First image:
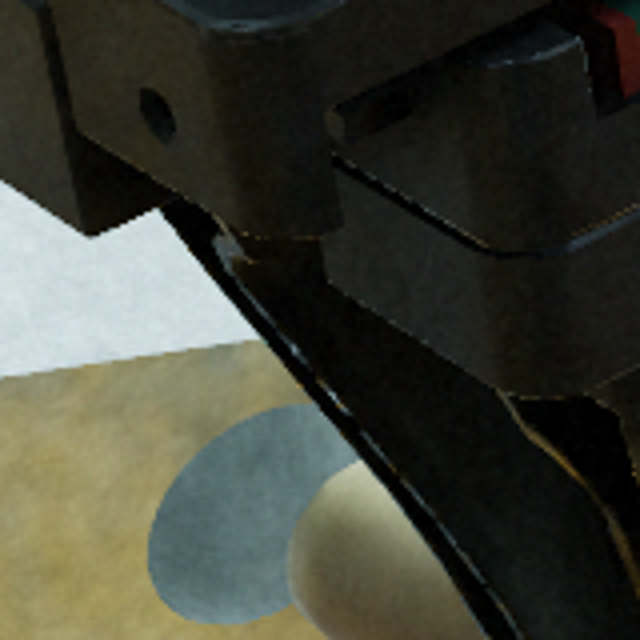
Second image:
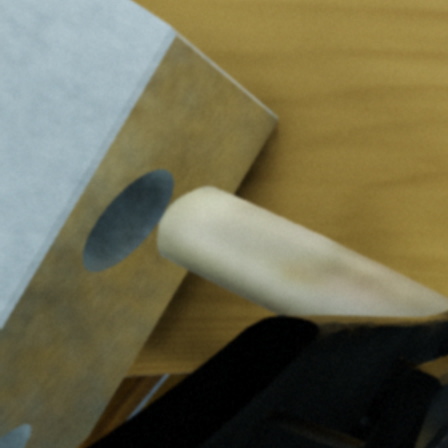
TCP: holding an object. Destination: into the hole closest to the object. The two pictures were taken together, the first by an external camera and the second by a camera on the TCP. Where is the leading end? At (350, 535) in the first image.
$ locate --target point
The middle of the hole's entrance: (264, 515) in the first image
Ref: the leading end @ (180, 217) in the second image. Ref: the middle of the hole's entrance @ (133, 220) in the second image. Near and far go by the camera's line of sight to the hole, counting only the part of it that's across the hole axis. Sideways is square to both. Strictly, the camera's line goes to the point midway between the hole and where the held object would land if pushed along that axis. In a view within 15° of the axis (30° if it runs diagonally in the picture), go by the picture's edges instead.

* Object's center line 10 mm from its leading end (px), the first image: (431, 588)
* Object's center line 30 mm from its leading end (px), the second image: (357, 300)
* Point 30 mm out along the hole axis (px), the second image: (321, 303)
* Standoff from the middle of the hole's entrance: 5.2 mm
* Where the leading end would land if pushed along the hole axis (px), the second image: (141, 199)
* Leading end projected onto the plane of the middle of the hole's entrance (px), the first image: (314, 494)
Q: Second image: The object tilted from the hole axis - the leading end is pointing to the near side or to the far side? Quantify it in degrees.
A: Far side, 12°
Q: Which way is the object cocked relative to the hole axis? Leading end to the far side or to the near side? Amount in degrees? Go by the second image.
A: Far side, 12°
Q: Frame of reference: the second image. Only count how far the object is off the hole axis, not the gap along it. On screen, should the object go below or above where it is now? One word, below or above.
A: below
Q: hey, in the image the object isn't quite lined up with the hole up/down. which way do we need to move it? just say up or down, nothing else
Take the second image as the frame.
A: down
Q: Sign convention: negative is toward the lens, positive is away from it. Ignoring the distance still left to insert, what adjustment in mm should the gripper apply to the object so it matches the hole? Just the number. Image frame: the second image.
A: 2.1
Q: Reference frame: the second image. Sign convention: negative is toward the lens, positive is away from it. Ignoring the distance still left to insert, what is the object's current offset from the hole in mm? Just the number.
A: -2.1
